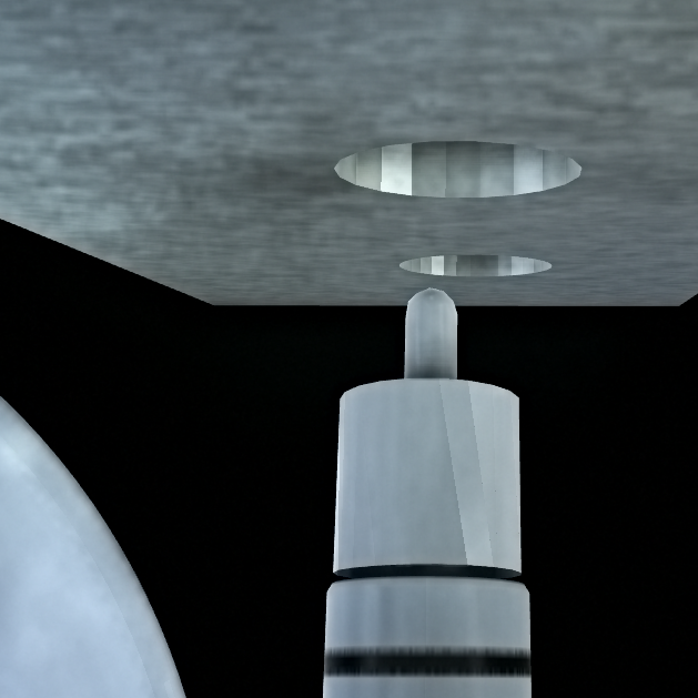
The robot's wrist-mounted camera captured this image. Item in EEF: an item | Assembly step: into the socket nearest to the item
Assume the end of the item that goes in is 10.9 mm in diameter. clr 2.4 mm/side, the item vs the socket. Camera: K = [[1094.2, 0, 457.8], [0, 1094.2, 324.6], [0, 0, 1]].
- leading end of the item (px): (431, 289)
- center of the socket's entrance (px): (458, 172)
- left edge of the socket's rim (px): (334, 171)
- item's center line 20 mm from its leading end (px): (428, 614)
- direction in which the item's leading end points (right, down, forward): [0.00, -0.95, 0.31]
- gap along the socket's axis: 7.7 mm
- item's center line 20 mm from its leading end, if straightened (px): (429, 610)
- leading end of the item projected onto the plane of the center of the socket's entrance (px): (432, 170)

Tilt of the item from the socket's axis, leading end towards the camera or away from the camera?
away

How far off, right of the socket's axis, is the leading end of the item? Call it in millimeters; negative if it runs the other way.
-1.6

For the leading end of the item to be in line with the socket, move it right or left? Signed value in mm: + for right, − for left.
1.6

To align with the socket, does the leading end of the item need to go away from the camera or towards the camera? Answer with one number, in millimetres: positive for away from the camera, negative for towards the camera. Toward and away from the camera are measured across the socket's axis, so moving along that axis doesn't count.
0.5
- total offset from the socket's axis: 1.7 mm
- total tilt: 13°
